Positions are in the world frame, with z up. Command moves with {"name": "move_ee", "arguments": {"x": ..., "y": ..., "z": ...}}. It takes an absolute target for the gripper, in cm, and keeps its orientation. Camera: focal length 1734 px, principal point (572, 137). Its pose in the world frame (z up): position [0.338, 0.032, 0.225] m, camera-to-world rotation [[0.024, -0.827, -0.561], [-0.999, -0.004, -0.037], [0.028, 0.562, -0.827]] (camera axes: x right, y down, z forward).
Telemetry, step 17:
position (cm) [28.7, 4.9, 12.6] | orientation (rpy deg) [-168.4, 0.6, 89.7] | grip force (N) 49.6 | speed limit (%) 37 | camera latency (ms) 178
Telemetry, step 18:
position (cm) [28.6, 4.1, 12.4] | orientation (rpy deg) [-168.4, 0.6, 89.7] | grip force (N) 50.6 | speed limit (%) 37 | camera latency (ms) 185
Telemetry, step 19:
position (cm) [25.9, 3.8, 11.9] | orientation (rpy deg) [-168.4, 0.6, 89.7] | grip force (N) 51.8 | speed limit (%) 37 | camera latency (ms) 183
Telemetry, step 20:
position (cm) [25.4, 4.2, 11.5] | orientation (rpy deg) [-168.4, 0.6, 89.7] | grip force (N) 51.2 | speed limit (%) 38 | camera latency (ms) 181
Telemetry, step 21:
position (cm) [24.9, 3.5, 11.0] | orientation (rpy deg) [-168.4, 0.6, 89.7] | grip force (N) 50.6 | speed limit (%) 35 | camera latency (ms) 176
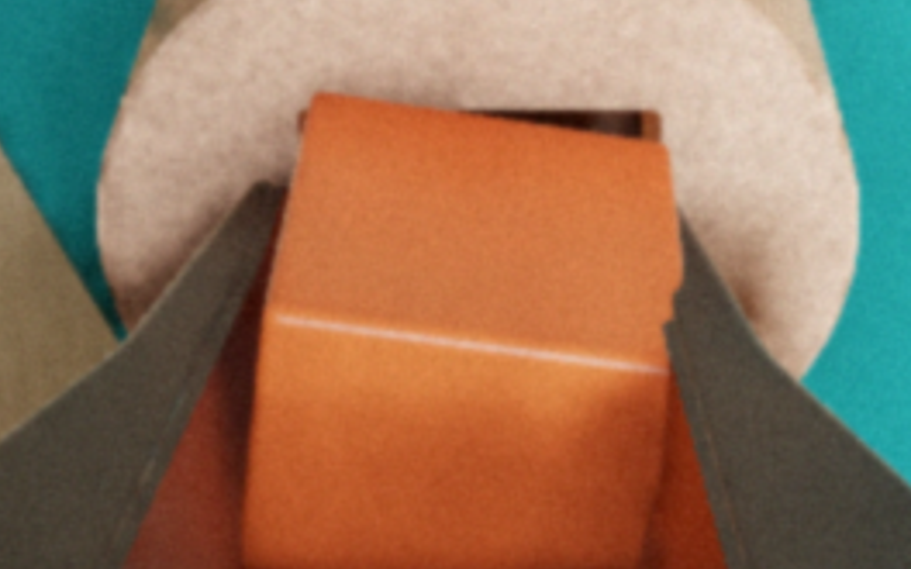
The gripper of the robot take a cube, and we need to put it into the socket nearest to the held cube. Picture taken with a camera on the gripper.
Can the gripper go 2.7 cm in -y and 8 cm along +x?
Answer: {"name": "move_ee", "arguments": {"x": 32.9, "y": 0.8, "z": 11.0}}

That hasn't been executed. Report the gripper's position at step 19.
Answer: [25.9, 3.8, 11.9]

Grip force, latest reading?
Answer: 50.6 N

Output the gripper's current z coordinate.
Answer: 11.0

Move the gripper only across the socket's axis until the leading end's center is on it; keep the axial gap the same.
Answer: {"name": "move_ee", "arguments": {"x": 24.7, "y": 3.4, "z": 11.0}}
